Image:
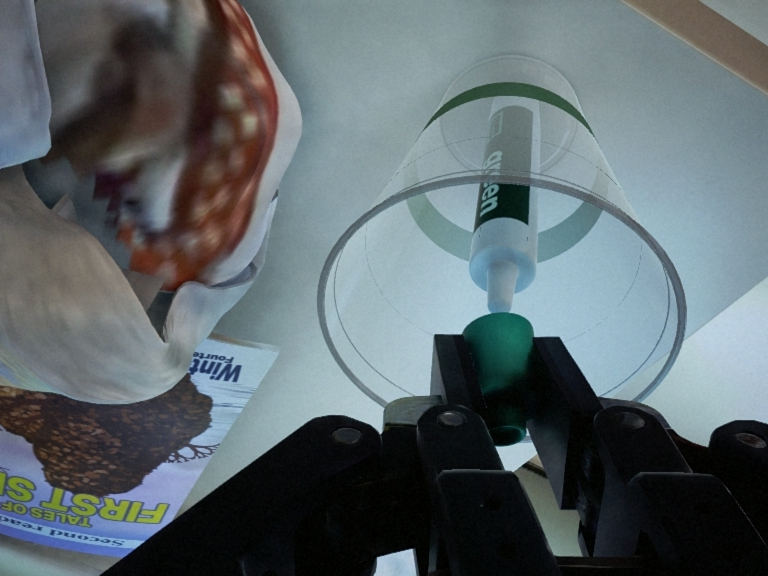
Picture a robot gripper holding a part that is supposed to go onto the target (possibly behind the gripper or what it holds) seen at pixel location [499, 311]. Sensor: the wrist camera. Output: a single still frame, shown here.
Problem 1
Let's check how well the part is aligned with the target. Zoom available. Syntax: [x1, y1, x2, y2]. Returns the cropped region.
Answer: [400, 260, 580, 440]
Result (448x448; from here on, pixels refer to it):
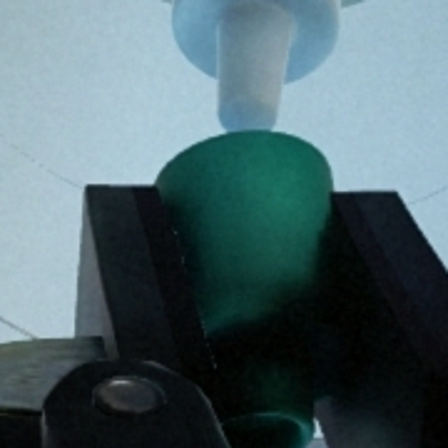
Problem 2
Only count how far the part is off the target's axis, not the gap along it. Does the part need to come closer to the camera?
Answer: No.
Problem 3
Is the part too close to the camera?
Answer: Yes.
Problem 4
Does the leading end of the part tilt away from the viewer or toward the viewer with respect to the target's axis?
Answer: toward
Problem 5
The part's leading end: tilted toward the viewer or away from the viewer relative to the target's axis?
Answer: toward
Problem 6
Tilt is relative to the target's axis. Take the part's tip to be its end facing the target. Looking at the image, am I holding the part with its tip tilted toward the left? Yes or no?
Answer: Yes
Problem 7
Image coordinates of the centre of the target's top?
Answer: [247, 127]
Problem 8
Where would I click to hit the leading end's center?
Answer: [239, 180]
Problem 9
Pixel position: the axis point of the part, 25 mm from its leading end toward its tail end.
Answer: [255, 413]
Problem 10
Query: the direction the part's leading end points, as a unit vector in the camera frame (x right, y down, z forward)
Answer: [0.04, -0.77, 0.63]
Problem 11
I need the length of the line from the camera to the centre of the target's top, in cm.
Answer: 18.3 cm
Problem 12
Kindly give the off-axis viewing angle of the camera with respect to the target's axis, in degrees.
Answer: 42.7 degrees
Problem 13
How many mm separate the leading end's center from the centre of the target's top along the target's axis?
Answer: 9.3 mm
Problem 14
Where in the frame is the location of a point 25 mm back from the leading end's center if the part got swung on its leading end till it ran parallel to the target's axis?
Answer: [225, 384]
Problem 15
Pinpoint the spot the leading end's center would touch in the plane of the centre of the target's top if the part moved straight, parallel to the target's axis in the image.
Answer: [243, 115]
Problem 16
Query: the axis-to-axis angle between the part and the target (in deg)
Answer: 11.5 degrees
